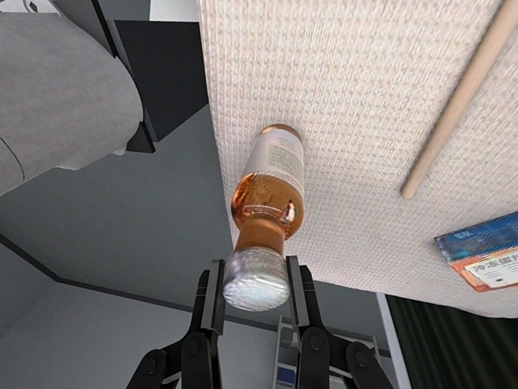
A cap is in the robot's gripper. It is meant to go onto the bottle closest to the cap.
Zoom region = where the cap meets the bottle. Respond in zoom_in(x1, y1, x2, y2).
zoom_in(210, 220, 310, 320)
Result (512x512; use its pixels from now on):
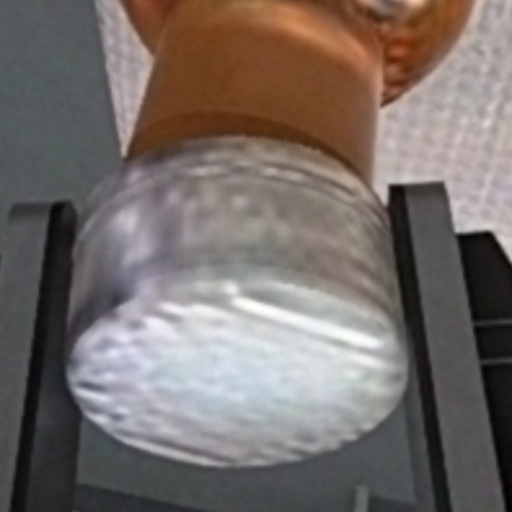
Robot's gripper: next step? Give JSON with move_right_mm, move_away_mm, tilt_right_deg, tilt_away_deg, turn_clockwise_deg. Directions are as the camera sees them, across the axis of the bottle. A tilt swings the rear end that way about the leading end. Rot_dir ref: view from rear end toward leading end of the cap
{"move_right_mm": 0.0, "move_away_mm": 0.0, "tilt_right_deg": -10, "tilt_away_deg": 8, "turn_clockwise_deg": 0}
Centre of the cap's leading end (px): (234,242)
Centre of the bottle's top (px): (246,189)
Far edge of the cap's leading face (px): (218,331)
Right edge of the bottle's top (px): (370,219)
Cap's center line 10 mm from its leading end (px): (233,313)
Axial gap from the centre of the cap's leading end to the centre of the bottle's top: 7.7 mm
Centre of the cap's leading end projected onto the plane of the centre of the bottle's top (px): (246,189)
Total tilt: 13°
